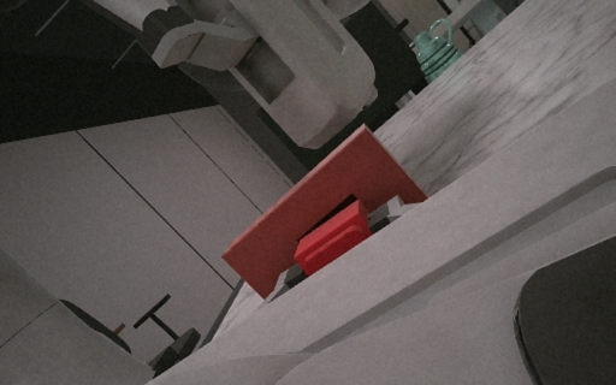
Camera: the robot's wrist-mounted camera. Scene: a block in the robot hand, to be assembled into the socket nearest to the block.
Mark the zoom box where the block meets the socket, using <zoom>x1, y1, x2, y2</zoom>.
<zoom>260, 120, 440, 300</zoom>
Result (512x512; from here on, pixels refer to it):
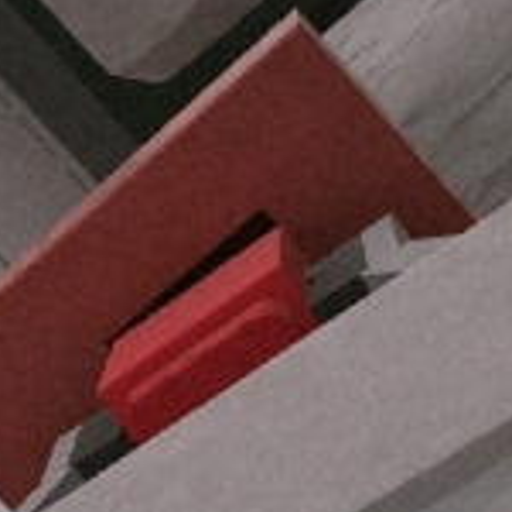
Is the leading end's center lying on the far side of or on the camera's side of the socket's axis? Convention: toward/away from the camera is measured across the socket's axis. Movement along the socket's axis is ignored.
far side
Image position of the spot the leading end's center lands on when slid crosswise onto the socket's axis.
x=252, y=355
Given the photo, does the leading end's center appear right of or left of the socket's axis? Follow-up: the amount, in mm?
1.0 mm right
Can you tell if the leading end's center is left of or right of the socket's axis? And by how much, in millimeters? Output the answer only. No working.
1.0 mm right
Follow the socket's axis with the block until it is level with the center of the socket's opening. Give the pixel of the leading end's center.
x=258, y=363
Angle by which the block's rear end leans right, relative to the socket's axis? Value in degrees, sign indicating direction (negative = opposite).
-1
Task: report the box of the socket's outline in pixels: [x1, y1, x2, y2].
[103, 207, 405, 489]
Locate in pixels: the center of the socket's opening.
x=252, y=353
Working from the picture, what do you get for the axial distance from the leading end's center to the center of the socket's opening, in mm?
0.7
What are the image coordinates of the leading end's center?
x=258, y=364
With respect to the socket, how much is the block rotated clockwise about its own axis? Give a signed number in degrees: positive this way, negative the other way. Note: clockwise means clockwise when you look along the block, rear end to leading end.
5
